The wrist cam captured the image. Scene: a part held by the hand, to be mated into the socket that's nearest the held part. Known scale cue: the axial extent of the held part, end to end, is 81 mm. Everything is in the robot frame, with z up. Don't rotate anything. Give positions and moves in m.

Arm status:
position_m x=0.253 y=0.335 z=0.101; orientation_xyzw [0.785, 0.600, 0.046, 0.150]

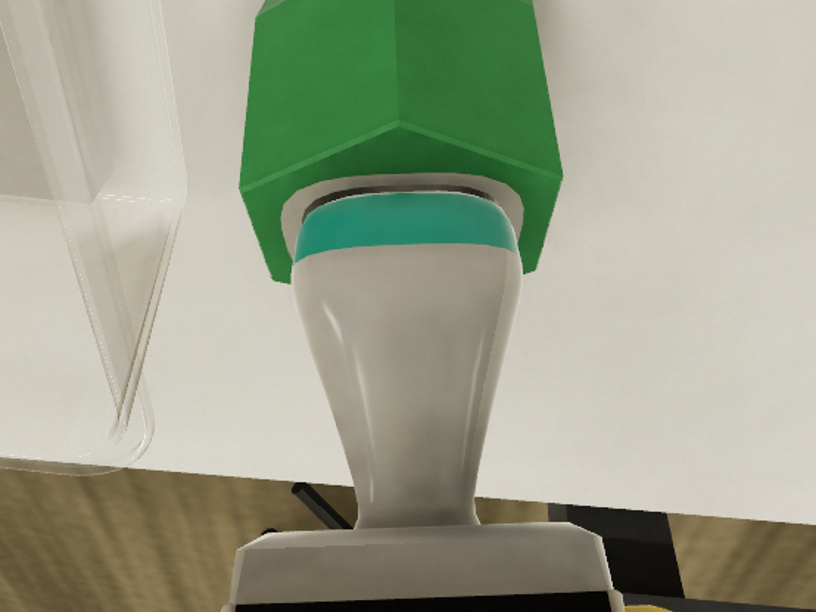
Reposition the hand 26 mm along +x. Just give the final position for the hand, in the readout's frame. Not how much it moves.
x=0.279 y=0.335 z=0.101
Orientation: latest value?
[0.785, 0.600, 0.046, 0.150]
